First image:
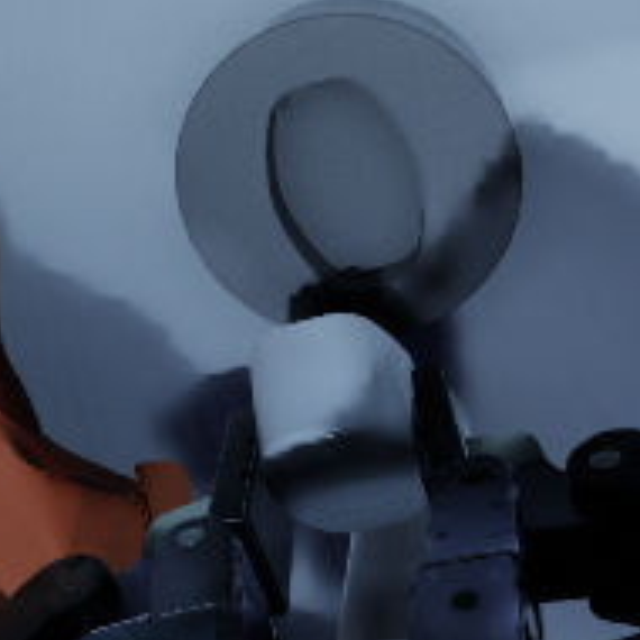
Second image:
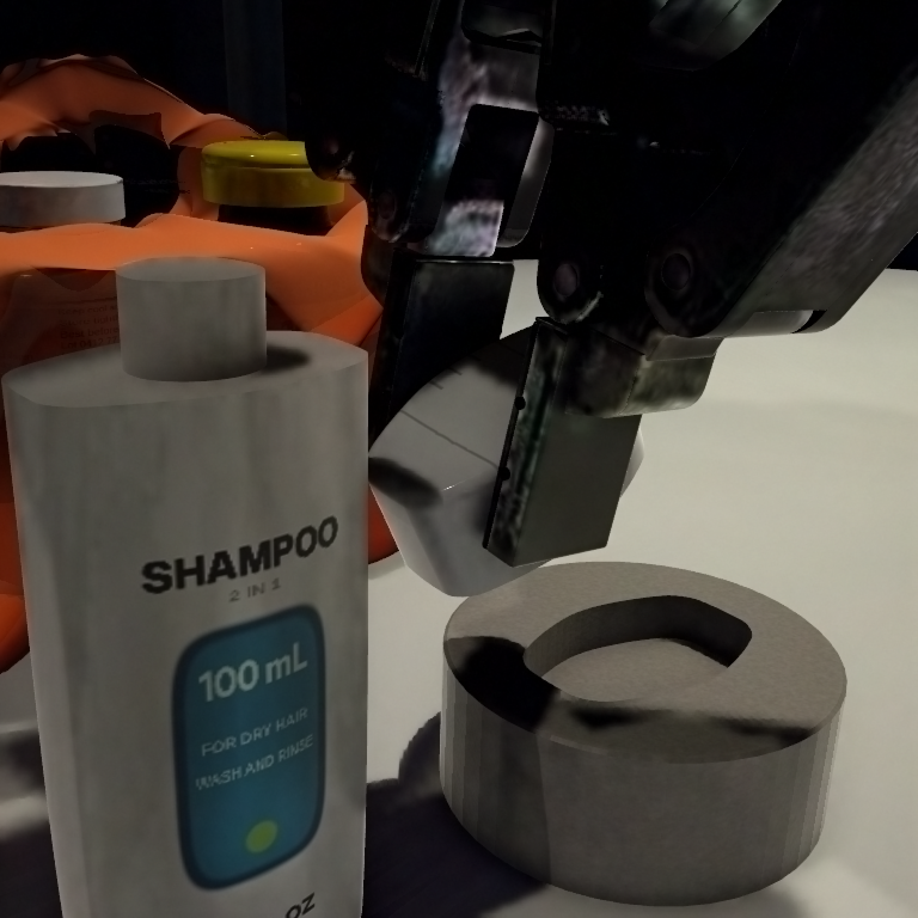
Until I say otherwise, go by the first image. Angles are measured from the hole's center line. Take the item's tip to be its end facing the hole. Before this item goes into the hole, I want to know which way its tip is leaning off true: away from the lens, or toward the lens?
Toward the lens
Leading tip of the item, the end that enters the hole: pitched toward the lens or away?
Toward the lens
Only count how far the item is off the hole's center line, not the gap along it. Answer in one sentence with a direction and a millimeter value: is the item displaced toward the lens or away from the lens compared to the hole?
It is displaced 26.6 mm away from the lens.
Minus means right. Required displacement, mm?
5.9 mm
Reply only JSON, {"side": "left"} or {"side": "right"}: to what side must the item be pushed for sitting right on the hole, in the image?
{"side": "left"}
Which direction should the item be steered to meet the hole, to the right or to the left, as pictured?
It should be steered to the left.
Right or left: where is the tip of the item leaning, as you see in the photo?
left
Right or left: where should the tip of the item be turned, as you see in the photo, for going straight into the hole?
right
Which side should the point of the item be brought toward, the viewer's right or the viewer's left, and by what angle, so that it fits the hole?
The viewer's right, 16.8°
